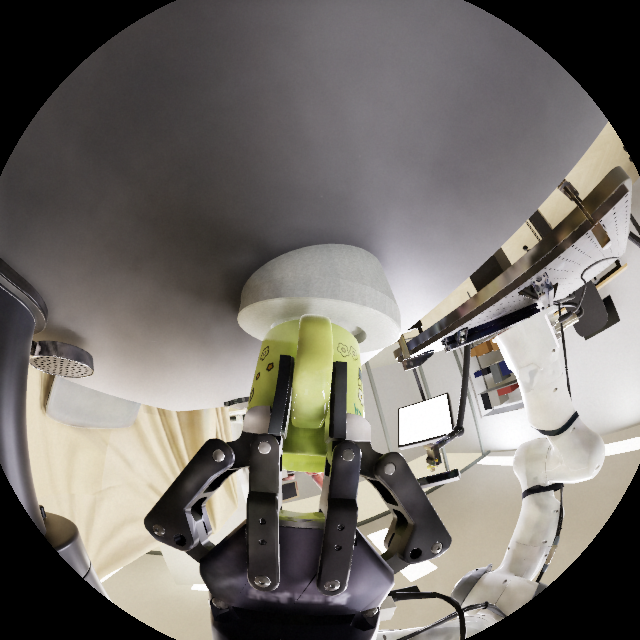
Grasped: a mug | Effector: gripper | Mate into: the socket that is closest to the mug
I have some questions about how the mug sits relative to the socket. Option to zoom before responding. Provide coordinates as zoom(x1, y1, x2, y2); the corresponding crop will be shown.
zoom(150, 240, 410, 500)
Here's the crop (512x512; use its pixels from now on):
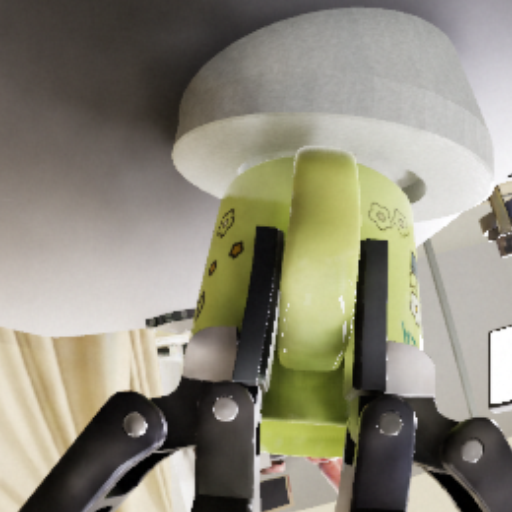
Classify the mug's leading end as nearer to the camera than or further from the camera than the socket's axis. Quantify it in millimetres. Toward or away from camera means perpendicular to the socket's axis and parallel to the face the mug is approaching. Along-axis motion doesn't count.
Can't tell exactly from this view: probably between 19.0 mm nearer and 7.0 mm nearer. I'd look again from closer, or from another side.
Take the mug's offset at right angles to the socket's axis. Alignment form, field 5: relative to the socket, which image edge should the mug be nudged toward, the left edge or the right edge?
Right edge
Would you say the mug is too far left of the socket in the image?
Yes
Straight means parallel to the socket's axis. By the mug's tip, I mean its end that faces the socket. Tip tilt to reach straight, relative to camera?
21° toward the camera.
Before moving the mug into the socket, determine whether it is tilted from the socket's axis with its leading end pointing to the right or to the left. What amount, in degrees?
Left, 1 deg
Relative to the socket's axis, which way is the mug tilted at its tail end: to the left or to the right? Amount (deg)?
Right, 1 deg
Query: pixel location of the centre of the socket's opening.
[331, 187]
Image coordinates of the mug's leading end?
[316, 218]
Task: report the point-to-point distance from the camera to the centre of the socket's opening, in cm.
22.0 cm
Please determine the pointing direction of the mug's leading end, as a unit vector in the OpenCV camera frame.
[0.04, -0.74, 0.68]
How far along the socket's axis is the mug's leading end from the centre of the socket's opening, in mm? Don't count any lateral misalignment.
17.8 mm
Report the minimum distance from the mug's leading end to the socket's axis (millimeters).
10.0 mm
